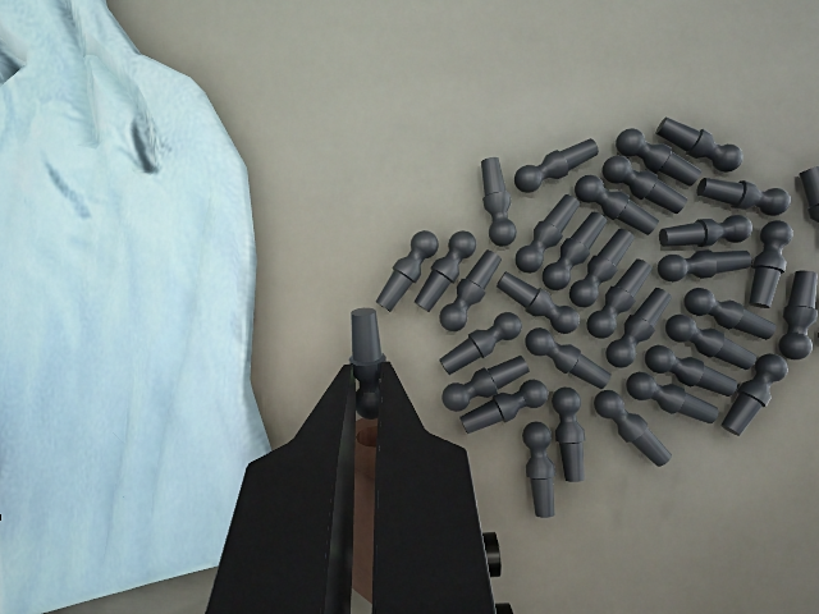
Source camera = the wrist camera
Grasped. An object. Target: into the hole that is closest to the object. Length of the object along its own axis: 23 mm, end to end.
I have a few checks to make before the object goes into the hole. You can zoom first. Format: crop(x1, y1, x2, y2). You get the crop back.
crop(280, 230, 500, 450)
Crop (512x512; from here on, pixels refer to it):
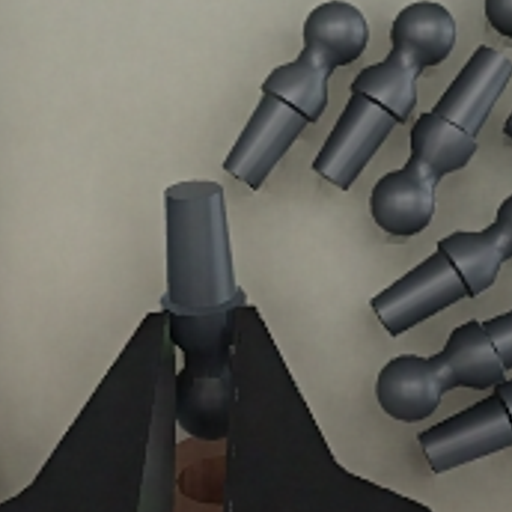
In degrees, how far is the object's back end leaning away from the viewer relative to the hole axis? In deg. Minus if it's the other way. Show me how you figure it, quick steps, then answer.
Leading end at (214,435)
20 mm back along its center line: (196,223)
If it were straight, that would be at (202,222)
The difference has a component of 1.5 px toward the viewer
At about 4.09 px/mm, that's 1.5 / 4.09 = 0.4 mm
Its back end leans asin(0.4 / 20) = 1° that way, so its leading end points away from the viewer
Answer: -1
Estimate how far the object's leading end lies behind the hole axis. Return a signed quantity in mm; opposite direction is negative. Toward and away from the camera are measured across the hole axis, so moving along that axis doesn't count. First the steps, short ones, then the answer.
Leading end at (214,435), hole at (222,479)
Gap along the axis ≈ 4.6 mm
Pushed straight in, it lands at (217,481)
Its miss has a component of 2.2 px toward the viewer
Scale that way ≈ 5.94 px/mm
Offset = 2.2 / 5.94 = 0.4 mm
Answer: -0.4
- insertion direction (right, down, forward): [0.03, 0.95, 0.31]
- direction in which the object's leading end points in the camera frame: [0.05, 0.94, 0.33]
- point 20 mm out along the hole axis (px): (211,271)
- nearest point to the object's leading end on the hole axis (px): (220,433)
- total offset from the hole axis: 0.6 mm
